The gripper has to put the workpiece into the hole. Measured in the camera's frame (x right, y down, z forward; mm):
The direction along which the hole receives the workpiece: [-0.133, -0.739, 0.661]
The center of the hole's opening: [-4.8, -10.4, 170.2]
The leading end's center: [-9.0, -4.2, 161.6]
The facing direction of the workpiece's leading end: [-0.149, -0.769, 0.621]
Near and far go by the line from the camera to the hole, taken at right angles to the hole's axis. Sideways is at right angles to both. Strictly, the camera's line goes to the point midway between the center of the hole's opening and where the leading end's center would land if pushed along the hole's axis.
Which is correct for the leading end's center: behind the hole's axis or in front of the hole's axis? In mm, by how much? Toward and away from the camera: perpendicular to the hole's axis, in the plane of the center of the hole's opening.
In front, 2.8 mm

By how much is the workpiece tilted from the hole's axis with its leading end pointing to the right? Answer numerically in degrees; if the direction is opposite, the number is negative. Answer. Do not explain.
-1

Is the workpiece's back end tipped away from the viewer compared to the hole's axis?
Yes

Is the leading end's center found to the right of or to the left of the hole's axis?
Left
